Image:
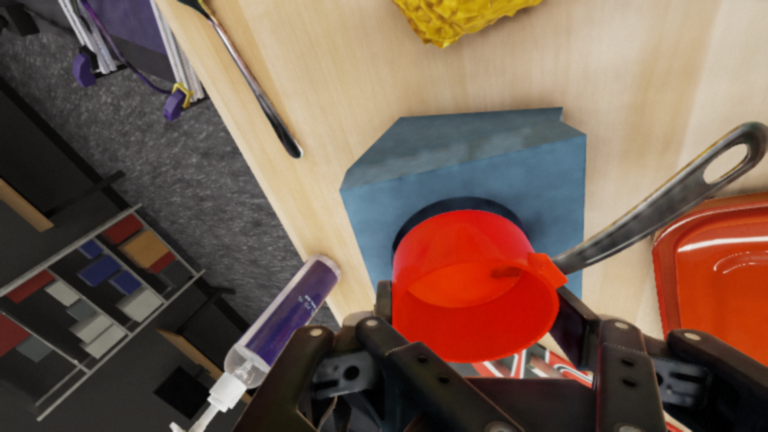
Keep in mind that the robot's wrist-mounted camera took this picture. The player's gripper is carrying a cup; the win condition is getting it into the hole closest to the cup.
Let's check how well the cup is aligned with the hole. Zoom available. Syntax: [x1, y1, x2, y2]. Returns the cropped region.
[290, 110, 570, 390]
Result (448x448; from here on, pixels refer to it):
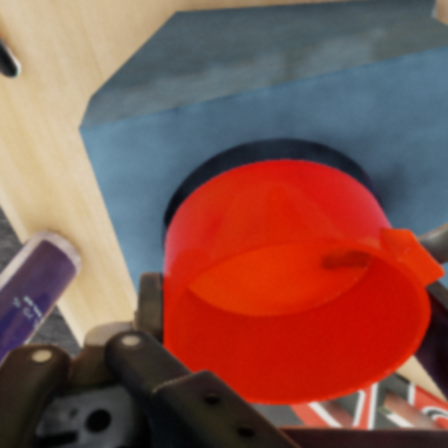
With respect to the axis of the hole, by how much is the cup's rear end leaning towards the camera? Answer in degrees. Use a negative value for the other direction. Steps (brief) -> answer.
Leading end at (272, 244)
30 mm back along its center line: (287, 317)
If it were straight, that would be at (289, 308)
The difference has a component of 9.7 px away from the camera
At about 2.62 px/mm, that's 9.7 / 2.62 = 3.7 mm
Its rear end leans asin(3.7 / 30) = 7° that way, so its leading end points towards the camera
Final answer: -7
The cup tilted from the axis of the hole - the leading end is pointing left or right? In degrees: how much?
Right, 3°
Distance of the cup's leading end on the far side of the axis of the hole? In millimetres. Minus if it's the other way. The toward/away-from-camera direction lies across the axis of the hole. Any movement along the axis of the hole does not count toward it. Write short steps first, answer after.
Leading end at (272, 244), hole at (271, 237)
Gap along the axis ≈ 4.6 mm
Pushed straight in, it lands at (269, 235)
Its miss has a component of 2.3 px towards the camera
Scale that way ≈ 2.38 px/mm
Offset = 2.3 / 2.38 = 1.0 mm
Final answer: -1.0
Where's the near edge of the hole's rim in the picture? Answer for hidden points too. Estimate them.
(244, 143)
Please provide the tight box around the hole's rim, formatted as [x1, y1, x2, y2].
[161, 138, 384, 319]
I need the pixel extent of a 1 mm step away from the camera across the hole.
2.4
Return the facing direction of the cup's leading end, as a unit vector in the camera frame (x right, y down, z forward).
[0.04, -0.59, 0.81]
